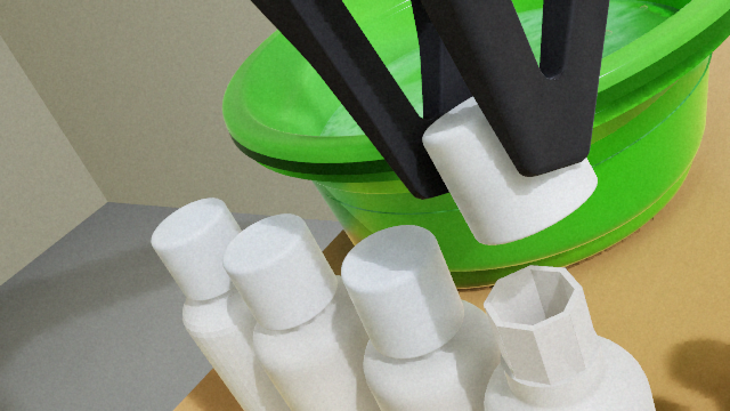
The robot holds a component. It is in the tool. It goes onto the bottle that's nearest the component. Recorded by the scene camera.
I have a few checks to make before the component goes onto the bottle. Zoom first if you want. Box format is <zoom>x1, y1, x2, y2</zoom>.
<zoom>320, 21, 710, 411</zoom>
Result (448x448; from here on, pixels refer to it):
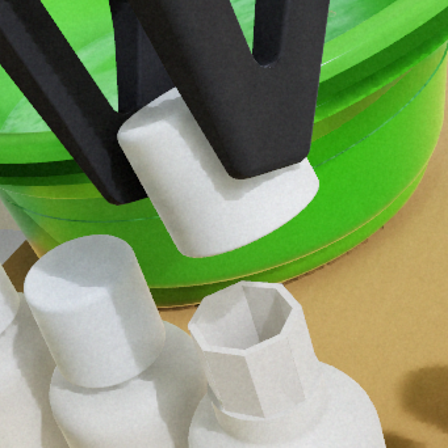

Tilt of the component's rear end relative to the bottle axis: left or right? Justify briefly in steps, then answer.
Leading end at x=247, y=216
20 mm back along its center line: x=190, y=111
If it were straight, that would be at x=216, y=111
The difference has a component of 24.8 px left
At about 6.53 px/mm, that's 24.8 / 6.53 = 3.8 mm
Its rear end leans asin(3.8 / 20) = 11° that way, so its leading end points right
Final answer: left

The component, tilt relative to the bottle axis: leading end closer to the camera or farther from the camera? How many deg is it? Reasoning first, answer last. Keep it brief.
If it were straight, the component would be seen about 57° from end-on
It's seen about 71° from end-on
Its rear end leans 71 - 57 = 14° farther from the camera, so its leading end points closer to the camera
Final answer: 14° closer

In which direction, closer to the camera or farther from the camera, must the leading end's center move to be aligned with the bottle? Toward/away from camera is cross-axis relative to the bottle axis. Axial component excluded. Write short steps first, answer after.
Leading end at x=247, y=216, bottle at x=242, y=316
Gap along the axis ≈ 19.4 mm
Pushed straight on, it lands at x=273, y=304
Its miss has a component of 3.4 px farther from the camera
Scale that way ≈ 3.67 px/mm
Offset = 3.4 / 3.67 = 0.9 mm
Final answer: closer
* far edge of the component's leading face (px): x=242, y=193
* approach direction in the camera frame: [0.35, 0.81, 0.48]
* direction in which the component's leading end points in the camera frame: [0.51, 0.84, 0.20]
